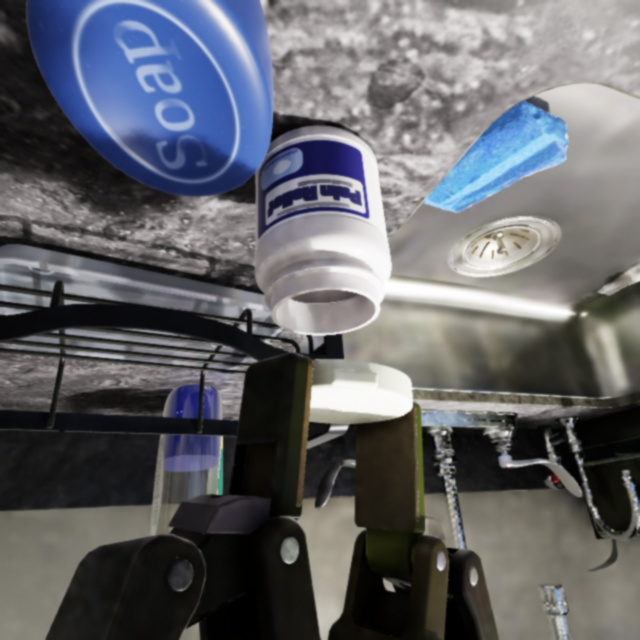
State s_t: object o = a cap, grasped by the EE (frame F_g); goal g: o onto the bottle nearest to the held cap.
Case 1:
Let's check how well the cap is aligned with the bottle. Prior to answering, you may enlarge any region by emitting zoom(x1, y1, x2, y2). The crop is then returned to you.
zoom(210, 200, 490, 480)
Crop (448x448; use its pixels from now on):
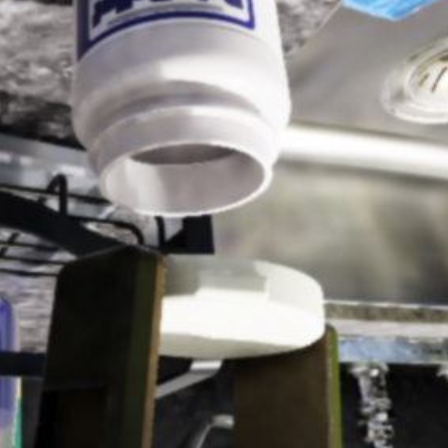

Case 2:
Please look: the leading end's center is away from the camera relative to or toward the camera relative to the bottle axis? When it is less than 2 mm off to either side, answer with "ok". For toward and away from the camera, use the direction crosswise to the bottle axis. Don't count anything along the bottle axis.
Toward

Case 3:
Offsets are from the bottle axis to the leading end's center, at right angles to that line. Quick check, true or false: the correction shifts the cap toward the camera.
False

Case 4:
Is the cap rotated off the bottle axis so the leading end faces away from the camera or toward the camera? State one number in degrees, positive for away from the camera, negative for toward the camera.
0.0

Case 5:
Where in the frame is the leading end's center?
(203, 293)

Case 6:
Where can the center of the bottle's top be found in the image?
(185, 182)

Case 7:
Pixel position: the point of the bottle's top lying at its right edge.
(273, 176)

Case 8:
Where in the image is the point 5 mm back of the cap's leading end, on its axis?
(202, 319)

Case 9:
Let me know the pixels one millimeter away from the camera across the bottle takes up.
2.0

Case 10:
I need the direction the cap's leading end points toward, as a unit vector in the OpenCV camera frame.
[0.03, -0.91, 0.41]

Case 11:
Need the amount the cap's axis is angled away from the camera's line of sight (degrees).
73.4°

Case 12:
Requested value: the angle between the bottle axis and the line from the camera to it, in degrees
64.6°

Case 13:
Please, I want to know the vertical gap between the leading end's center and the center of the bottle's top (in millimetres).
27.5 mm

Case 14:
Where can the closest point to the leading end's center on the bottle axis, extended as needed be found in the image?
(194, 308)

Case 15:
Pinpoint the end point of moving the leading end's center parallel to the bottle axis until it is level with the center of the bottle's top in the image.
(193, 161)
